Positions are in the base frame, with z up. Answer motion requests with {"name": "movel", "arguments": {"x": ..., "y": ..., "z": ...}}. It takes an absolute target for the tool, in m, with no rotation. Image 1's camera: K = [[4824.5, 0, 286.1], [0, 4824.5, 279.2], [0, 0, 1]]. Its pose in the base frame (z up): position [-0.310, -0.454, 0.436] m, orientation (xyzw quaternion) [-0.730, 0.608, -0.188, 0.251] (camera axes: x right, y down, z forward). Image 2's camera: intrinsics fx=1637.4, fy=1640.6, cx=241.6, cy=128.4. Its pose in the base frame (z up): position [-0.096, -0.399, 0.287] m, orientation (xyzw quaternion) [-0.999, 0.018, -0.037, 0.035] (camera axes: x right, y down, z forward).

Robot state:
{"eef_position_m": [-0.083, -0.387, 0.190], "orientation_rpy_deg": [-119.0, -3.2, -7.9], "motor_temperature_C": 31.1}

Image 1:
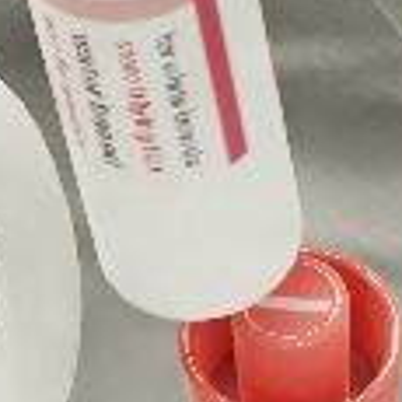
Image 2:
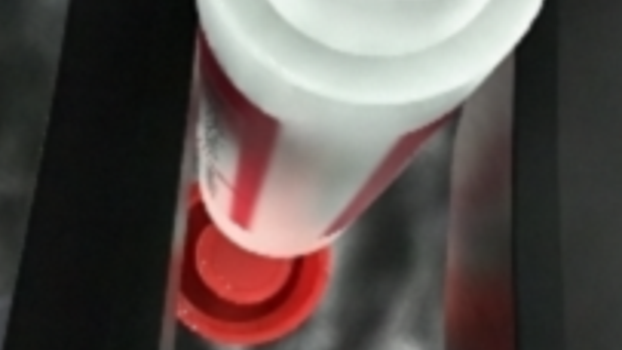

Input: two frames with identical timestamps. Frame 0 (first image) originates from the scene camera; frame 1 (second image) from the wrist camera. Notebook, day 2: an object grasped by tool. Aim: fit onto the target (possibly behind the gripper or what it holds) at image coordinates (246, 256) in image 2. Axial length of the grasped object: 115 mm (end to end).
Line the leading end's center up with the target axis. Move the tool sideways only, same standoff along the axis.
{"name": "movel", "arguments": {"x": -0.087, "y": -0.395, "z": 0.190}}

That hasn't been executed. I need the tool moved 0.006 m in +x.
{"name": "movel", "arguments": {"x": -0.077, "y": -0.387, "z": 0.190}}
